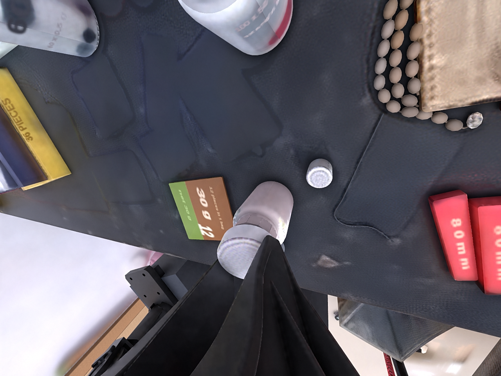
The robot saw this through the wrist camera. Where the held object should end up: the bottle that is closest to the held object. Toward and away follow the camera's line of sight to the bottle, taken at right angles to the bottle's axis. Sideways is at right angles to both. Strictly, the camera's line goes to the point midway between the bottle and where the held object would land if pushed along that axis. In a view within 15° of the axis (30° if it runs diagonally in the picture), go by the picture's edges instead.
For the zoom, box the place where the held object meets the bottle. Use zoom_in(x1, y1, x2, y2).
zoom_in(190, 200, 290, 300)
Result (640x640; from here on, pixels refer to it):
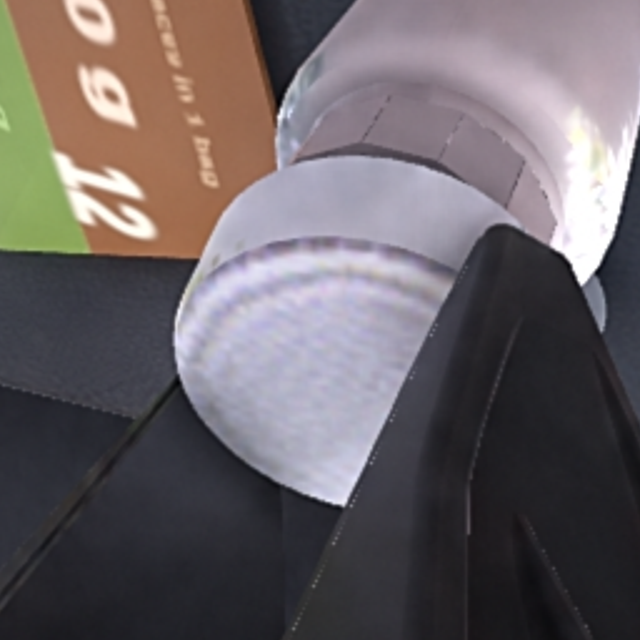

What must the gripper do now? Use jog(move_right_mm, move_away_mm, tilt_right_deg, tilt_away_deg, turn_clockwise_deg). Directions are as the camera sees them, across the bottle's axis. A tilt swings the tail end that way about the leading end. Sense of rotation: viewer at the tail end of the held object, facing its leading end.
jog(0.0, 0.3, -9, 0, 0)
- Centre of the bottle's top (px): (391, 272)
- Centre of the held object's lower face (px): (383, 289)
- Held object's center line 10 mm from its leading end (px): (364, 363)
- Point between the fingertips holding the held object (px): (355, 317)
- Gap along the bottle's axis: 3.1 mm
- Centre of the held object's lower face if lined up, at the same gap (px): (381, 291)
